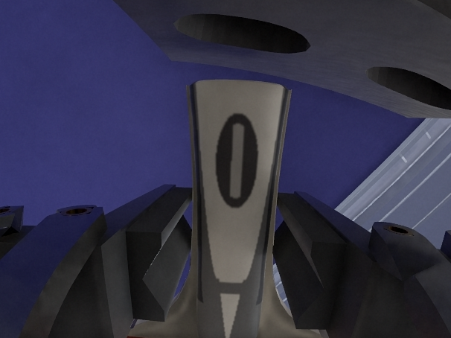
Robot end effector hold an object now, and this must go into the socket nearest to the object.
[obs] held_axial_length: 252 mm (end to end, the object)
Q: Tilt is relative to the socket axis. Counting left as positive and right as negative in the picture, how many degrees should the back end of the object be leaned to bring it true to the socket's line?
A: 8°
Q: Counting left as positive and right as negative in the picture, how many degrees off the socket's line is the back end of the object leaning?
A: -8°
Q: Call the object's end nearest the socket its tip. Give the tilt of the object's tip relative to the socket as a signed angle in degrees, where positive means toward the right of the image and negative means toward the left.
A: -8°
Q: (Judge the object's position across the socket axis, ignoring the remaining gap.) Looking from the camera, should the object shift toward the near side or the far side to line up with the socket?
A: Near side
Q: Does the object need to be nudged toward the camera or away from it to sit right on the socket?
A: Toward it
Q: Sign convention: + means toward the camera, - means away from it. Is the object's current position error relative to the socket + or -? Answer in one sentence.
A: The error is -.
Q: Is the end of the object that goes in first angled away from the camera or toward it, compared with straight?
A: away
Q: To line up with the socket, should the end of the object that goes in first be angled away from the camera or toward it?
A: toward
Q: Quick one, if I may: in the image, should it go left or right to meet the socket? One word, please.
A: left
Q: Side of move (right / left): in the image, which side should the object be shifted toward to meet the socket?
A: Left
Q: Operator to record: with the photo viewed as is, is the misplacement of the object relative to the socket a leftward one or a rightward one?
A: Rightward
